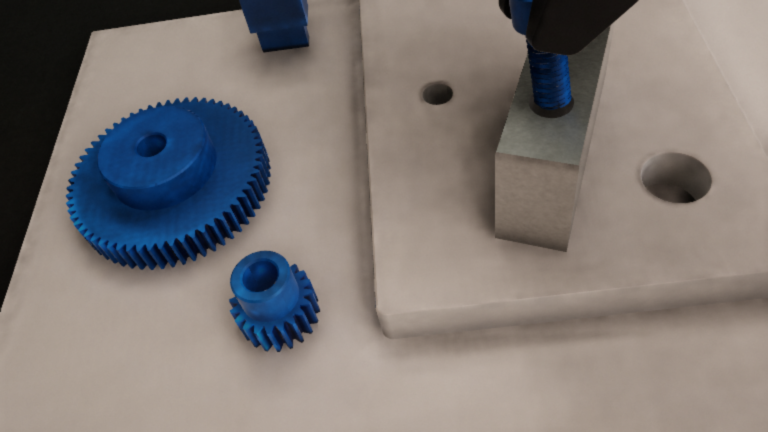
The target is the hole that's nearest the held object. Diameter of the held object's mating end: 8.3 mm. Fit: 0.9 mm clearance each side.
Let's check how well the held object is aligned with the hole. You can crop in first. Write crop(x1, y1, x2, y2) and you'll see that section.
crop(480, 20, 610, 150)
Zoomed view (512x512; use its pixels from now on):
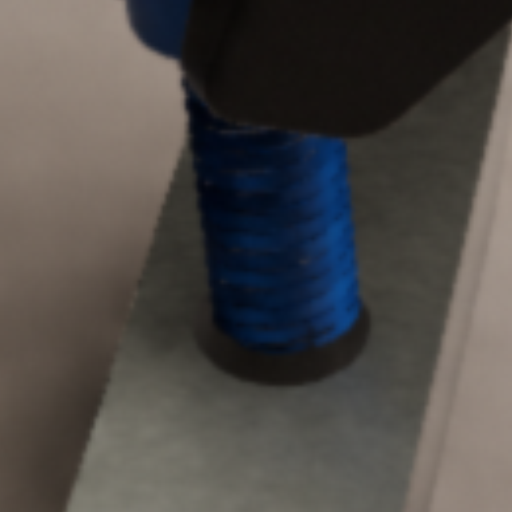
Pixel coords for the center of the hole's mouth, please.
(281, 323)
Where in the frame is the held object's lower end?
(286, 313)
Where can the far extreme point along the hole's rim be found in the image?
(286, 263)
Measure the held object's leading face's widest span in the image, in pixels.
149 px
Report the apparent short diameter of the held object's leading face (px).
84 px
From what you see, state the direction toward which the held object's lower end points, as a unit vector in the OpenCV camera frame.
[0.26, 0.70, 0.67]
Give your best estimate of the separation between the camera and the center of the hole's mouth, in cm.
16.2 cm
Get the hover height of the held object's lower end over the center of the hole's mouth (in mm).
1.4 mm
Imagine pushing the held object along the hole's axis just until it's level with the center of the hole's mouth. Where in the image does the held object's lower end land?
(285, 331)
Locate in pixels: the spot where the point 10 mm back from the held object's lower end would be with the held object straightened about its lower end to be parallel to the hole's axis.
(299, 180)
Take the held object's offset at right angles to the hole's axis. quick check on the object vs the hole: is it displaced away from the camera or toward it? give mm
toward the camera, 0.6 mm
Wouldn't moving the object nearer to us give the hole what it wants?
No
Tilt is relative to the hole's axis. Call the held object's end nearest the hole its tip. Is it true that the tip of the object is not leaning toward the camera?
No
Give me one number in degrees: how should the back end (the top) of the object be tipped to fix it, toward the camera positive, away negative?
+7°
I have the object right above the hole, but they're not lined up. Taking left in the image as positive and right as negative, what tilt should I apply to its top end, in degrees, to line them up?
-9°
